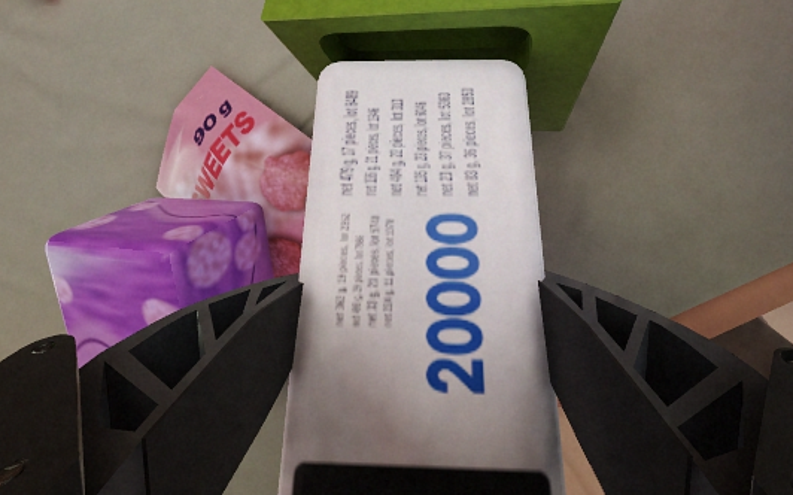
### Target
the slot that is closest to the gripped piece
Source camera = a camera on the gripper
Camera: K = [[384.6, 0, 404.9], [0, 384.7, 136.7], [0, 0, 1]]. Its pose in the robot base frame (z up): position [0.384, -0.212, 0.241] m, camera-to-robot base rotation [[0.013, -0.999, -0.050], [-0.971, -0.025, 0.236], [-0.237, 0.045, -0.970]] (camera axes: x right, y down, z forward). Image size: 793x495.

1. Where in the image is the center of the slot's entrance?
[423, 55]
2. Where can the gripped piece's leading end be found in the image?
[420, 71]
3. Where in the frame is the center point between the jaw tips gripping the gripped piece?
[420, 284]
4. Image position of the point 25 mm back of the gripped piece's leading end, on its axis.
[420, 139]
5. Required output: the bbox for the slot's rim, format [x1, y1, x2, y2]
[321, 26, 531, 76]
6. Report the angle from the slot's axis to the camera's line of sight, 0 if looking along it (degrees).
59
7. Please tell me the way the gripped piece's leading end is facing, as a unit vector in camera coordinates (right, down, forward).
[0.01, -0.95, 0.33]
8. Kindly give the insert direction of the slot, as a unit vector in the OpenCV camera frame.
[0.10, -0.94, 0.32]
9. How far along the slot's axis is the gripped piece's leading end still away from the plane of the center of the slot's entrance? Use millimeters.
4 mm
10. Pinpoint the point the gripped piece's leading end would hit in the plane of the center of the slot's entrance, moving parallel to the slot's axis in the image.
[421, 61]
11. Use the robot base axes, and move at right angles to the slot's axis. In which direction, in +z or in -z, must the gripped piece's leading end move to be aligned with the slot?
+z
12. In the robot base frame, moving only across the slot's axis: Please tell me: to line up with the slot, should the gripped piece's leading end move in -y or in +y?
-y
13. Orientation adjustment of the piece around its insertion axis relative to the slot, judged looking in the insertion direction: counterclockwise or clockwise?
counterclockwise
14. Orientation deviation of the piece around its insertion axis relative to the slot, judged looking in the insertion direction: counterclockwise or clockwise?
clockwise
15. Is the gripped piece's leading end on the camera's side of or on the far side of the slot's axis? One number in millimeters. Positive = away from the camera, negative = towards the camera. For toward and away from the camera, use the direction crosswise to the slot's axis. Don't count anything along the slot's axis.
4
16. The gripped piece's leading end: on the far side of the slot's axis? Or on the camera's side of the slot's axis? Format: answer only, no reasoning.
Far side
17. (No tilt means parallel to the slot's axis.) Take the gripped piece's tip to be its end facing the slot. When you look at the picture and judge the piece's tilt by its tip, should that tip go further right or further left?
The tip should go further right.
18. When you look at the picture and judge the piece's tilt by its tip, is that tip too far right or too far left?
The tip is too far left.
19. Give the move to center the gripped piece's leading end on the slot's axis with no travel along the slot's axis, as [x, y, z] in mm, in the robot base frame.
[1.4, -1.3, 3.5]
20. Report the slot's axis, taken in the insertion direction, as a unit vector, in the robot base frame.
[0.92, 0.00, -0.38]
